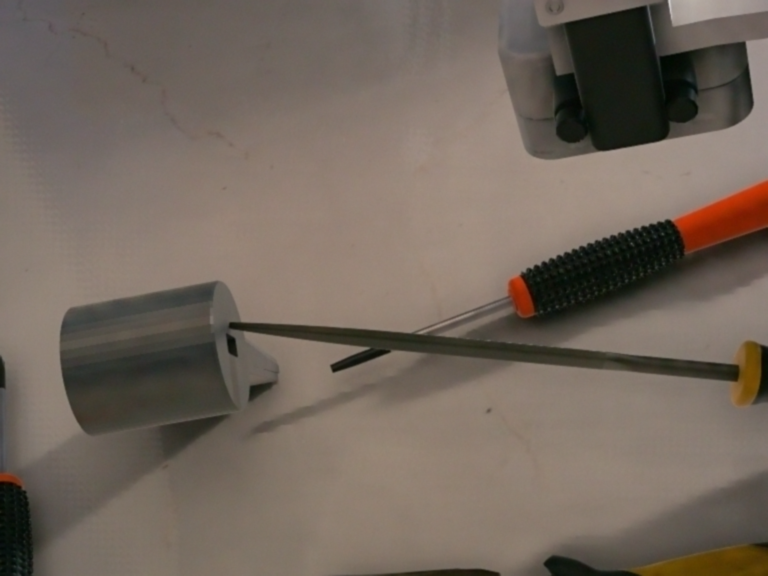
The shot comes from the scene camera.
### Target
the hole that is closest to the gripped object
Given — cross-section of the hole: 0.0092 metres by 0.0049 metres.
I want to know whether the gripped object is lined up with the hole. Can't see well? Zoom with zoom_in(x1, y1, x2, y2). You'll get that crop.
zoom_in(210, 260, 370, 420)
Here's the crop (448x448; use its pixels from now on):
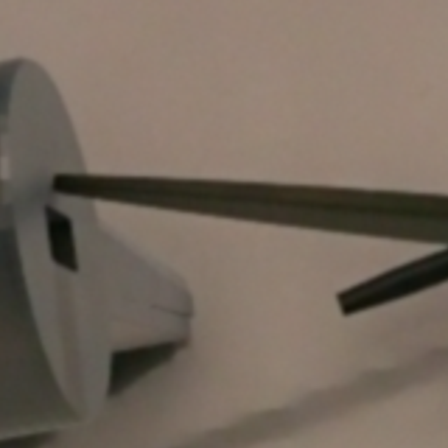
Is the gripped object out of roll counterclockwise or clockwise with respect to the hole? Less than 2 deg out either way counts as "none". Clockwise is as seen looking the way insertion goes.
clockwise
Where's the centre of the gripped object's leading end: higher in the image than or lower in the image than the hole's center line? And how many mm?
4.6 mm higher
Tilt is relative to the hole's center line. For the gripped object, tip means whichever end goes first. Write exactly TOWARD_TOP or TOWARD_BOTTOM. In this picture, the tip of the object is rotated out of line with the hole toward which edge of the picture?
TOWARD_TOP
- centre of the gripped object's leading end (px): x=53, y=183
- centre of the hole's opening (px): x=61, y=239
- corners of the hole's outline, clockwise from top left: x=43, y=202, x=71, y=217, x=79, y=274, x=51, y=261
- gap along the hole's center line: 0.3 mm
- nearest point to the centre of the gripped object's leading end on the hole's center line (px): x=65, y=238
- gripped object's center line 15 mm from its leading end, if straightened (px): x=231, y=151
